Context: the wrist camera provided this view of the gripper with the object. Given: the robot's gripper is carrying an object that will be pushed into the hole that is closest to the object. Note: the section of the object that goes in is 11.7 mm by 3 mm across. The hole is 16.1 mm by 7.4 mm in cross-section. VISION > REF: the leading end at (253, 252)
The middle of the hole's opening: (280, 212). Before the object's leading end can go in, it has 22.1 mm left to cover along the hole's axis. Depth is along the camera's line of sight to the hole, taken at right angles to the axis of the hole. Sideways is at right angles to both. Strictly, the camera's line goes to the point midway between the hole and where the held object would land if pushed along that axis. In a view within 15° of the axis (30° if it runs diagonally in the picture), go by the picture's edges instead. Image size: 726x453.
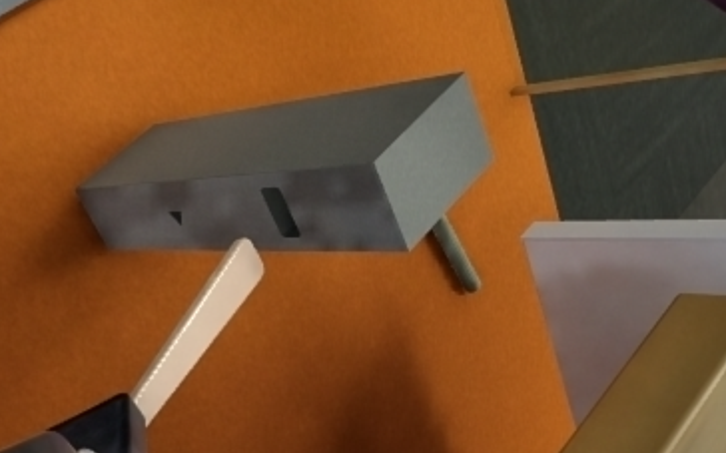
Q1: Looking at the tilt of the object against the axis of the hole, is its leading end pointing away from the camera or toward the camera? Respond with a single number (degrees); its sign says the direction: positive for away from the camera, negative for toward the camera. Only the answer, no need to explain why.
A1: 9
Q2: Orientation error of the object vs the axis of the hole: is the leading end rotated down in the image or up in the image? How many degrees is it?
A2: up, 7°
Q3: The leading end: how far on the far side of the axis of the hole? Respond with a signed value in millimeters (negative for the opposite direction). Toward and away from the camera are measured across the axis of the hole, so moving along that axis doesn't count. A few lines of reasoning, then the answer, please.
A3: Leading end at (253, 252), hole at (280, 212)
Gap along the axis ≈ 22.1 mm
Pushed straight in, it lands at (304, 202)
Its miss has a component of 24.3 px toward the camera
Scale that way ≈ 2.38 px/mm
Offset = 24.3 / 2.38 = 10.2 mm
Answer: -10.2
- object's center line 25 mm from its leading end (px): (206, 316)
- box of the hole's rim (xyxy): [258, 186, 301, 237]
